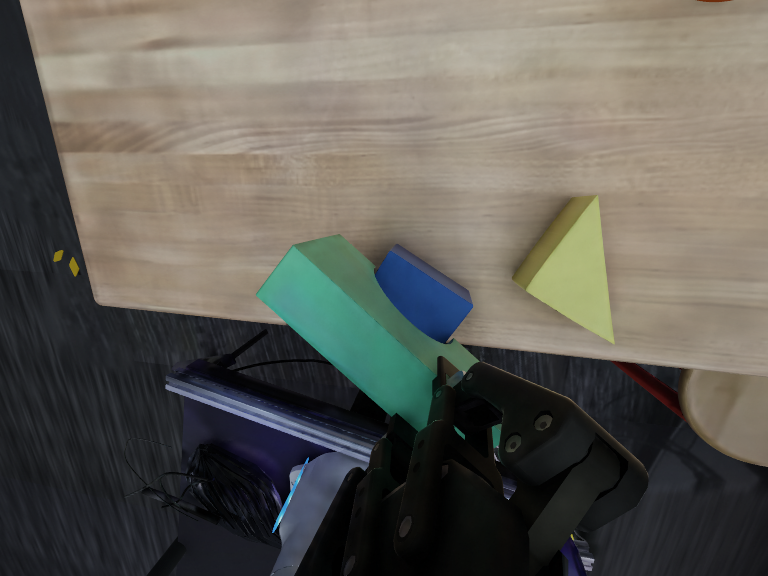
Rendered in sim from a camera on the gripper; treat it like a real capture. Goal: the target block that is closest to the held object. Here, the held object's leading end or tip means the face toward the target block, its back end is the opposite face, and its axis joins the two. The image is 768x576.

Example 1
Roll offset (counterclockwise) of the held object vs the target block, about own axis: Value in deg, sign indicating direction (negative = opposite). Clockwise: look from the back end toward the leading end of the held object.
-9.3
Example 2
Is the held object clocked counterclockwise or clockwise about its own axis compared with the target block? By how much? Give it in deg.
9.3° clockwise
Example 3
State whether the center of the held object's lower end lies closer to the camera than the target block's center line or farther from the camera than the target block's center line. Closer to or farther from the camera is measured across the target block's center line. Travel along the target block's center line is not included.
Farther
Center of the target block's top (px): (404, 316)
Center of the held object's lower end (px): (398, 317)
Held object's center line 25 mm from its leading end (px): (393, 330)
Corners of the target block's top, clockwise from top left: (389, 249), (475, 305), (418, 377), (341, 326)
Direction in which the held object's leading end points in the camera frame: [0.18, -0.25, 0.95]
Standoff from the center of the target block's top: 3.2 mm
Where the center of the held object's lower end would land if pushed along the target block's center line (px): (399, 316)
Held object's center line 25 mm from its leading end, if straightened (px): (393, 330)
